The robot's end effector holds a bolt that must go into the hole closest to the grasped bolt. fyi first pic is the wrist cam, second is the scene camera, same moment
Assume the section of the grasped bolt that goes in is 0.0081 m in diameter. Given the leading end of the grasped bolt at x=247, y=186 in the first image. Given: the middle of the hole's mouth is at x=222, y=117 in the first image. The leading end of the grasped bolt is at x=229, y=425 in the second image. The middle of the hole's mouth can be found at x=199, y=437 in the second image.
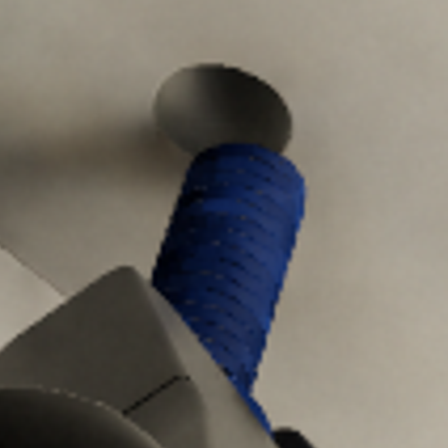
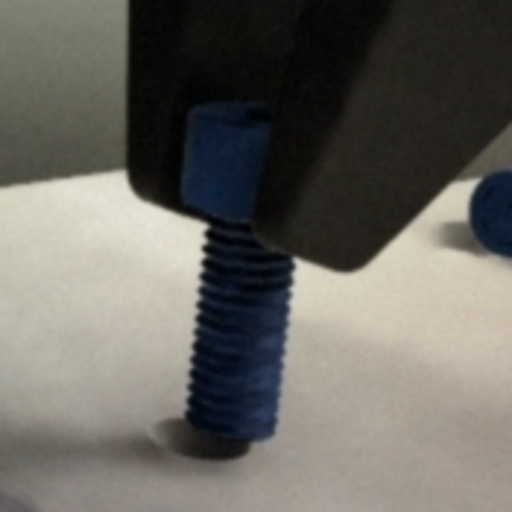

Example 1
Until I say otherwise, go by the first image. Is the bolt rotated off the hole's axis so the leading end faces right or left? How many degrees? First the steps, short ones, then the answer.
Leading end at x=247, y=186
10 mm back along its center line: x=212, y=296
If it were straight, that would be at x=214, y=298
The difference has a component of 2.9 px left
At about 15.97 px/mm, that's 2.9 / 15.97 = 0.2 mm
Its tail end leans asin(0.2 / 10) = 1° that way, so its leading end points right
Answer: 1 deg right
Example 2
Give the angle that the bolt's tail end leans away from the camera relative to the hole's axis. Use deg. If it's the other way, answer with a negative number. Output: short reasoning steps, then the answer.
If it were straight, the bolt would be seen about 47° from end-on
It's seen about 46° from end-on
Its tail end leans 47 - 46 = 1° closer to the camera, so its leading end points farther from the camera
Answer: -1
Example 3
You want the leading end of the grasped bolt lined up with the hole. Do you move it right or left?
left
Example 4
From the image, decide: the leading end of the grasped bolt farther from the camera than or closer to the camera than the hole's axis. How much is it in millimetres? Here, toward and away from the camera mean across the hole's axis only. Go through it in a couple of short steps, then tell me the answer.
The first image: leading end at x=247, y=186, hole at x=222, y=117
The second image: leading end at x=229, y=425, hole at x=199, y=437
Let g be the gap along the axis, d the offset away from the first image's camera, and s the offset to the right in the first image
s ≈ 2.8 mm
In the first image it looks 3.8 mm out along the axis: 0.72 g + 0.7 d - 0.01 s = 3.8
In the second image it looks 1.5 mm out along the axis: 0.92 g - 0.39 d - 0.05 s = 1.5
Solving: g = 2.9 mm, d = 2.5 mm
Answer: 2.5 mm farther
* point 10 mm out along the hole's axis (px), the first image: x=188, y=226
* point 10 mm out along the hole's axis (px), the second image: x=211, y=335
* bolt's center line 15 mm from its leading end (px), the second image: x=247, y=265
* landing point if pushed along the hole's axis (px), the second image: x=226, y=454
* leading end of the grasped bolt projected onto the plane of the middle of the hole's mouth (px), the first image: x=256, y=155
